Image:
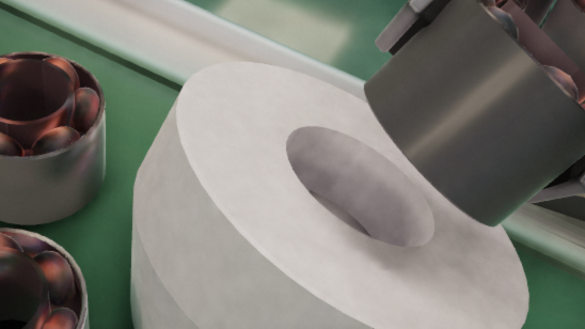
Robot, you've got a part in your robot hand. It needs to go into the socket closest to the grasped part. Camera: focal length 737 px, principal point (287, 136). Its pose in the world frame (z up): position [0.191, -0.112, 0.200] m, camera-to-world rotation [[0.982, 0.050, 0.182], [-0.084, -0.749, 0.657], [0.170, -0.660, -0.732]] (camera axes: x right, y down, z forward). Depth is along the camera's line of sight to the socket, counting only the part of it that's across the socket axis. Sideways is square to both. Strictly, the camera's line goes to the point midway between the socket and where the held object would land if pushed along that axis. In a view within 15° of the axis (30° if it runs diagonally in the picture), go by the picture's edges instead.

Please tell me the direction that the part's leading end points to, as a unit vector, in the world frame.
[-0.58, -0.23, -0.78]
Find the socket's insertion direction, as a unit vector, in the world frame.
[-0.36, -0.23, -0.91]
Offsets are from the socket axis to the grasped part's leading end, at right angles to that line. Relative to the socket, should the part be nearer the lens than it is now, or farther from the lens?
Farther
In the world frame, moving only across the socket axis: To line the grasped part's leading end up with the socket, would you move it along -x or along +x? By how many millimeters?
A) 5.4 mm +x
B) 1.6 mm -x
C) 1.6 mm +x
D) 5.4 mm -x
B
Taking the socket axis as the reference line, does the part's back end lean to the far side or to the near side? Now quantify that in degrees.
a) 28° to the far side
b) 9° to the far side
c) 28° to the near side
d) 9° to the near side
b
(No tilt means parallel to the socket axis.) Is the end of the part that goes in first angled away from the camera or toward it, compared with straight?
toward
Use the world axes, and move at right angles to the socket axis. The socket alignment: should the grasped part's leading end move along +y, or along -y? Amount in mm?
+y, 13.5 mm
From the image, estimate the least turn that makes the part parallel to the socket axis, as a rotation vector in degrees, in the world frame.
[2, -14, 3]
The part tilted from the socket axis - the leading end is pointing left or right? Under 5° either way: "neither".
left
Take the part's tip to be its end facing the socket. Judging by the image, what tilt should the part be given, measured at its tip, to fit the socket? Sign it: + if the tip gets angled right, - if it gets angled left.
11°
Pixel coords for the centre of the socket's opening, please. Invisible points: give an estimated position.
(361, 182)
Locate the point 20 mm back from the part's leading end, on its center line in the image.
(494, 95)
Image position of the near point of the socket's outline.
(334, 215)
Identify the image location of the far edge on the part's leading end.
(436, 135)
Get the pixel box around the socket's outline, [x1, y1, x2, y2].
[286, 126, 434, 246]
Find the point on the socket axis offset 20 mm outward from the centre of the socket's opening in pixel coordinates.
(403, 125)
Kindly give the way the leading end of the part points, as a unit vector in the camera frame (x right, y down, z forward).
[-0.68, 0.66, 0.32]
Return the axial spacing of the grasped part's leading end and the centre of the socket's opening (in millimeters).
22.2 mm
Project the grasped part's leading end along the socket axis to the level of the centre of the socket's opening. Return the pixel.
(378, 218)
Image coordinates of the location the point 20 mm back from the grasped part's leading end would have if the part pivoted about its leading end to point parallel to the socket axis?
(480, 86)
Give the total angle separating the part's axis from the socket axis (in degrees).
14°
